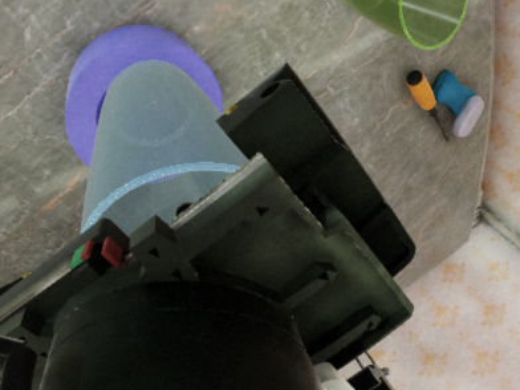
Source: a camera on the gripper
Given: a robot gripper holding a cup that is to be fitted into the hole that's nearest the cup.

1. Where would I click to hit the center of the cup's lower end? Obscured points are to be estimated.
[151, 104]
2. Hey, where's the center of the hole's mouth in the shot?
[146, 118]
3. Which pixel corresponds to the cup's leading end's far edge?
[165, 142]
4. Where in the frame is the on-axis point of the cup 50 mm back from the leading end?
[160, 140]
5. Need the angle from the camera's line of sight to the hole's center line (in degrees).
26.7°
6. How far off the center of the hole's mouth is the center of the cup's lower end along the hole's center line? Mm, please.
4 mm
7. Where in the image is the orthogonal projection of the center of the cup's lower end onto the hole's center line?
[146, 121]
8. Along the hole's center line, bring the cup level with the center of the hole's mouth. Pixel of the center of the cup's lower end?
[150, 102]
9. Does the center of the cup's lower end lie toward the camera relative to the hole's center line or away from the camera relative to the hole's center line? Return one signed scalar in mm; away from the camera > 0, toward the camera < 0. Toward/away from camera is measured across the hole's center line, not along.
-11
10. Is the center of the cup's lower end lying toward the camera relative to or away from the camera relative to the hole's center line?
Toward
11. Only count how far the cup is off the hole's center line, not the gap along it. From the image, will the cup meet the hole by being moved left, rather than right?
Yes
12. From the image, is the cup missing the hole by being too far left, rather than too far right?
No
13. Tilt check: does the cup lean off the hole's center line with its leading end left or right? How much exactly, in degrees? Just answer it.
Right, 3.5°
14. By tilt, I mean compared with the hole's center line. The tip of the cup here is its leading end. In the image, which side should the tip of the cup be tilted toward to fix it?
Left
